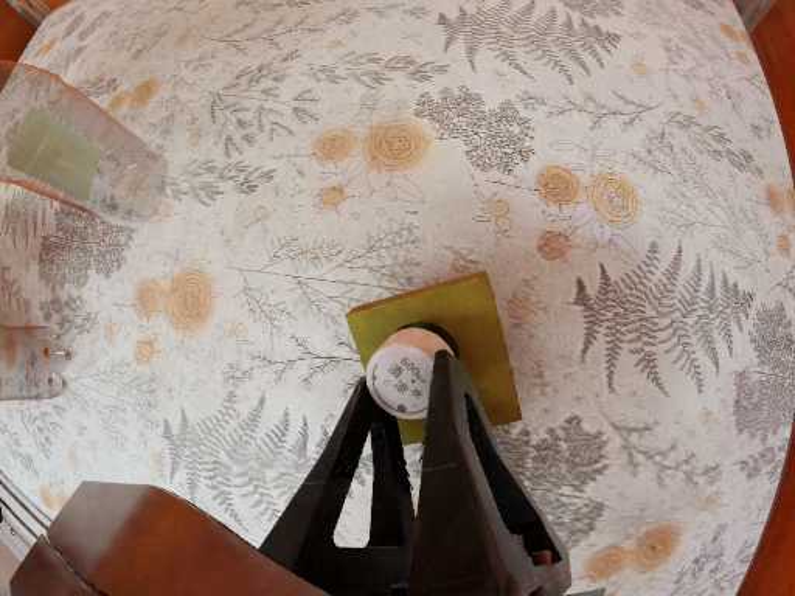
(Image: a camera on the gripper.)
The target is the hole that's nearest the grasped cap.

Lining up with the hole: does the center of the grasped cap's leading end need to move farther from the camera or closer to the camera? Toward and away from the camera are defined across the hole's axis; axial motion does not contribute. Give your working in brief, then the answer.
Leading end at (417, 365), hole at (421, 357)
Gap along the axis ≈ 13.9 mm
Pushed straight in, it lands at (421, 352)
Its miss has a component of 5.4 px closer to the camera
Scale that way ≈ 2.33 px/mm
Offset = 5.4 / 2.33 = 2.3 mm
Final answer: Farther
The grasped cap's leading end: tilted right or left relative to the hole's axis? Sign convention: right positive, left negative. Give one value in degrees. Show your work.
Leading end at (417, 365)
10 mm back along its center line: (408, 377)
If it were straight, that would be at (415, 377)
The difference has a component of 6.1 px left
At about 2.95 px/mm, that's 6.1 / 2.95 = 2.1 mm
Its rear end leans asin(2.1 / 10) = 12° that way, so its leading end points right
Final answer: 12
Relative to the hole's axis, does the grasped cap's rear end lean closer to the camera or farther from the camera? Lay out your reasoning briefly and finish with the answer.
Leading end at (417, 365)
10 mm back along its center line: (408, 377)
If it were straight, that would be at (415, 377)
The difference has a component of 2.0 px farther from the camera
At about 2.65 px/mm, that's 2.0 / 2.65 = 0.8 mm
Its rear end leans asin(0.8 / 10) = 5° that way, so its leading end points closer to the camera
Final answer: Farther
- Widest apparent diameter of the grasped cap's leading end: 80 px
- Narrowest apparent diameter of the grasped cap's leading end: 69 px
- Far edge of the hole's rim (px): (413, 390)
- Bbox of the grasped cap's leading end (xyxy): [381, 327, 457, 400]
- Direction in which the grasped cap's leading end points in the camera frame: [0.36, -0.24, 0.90]
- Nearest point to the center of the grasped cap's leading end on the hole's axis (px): (418, 371)
